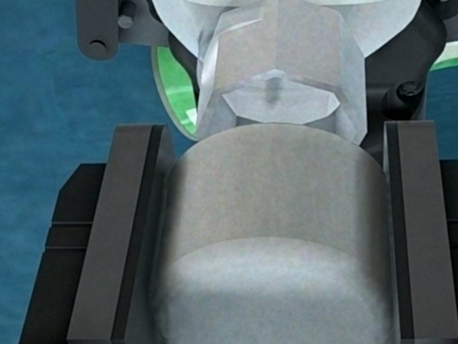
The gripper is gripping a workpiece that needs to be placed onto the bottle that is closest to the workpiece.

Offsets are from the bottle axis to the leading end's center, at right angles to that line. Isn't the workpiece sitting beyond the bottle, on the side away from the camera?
No

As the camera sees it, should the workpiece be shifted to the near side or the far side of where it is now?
the far side
